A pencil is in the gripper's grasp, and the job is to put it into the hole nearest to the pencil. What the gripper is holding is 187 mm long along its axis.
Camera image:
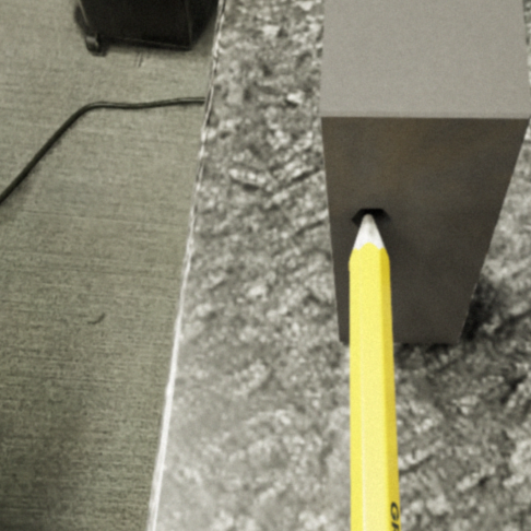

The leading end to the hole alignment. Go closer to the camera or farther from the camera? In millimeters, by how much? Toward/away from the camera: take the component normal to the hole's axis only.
2.8 mm farther
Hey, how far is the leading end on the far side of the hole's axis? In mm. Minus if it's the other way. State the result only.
-2.8
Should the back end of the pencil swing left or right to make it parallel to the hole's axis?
left
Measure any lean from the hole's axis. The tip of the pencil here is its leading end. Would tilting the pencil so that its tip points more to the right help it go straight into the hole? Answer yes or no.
yes
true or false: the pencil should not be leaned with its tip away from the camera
true
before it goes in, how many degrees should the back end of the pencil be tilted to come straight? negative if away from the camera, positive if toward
-8.6°
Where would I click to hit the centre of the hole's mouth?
[371, 220]
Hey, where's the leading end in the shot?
[368, 216]
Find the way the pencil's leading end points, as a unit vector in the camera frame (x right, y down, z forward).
[-0.01, -0.88, 0.47]
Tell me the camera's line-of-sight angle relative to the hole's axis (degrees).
54.1
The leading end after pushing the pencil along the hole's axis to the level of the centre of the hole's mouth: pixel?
[368, 211]
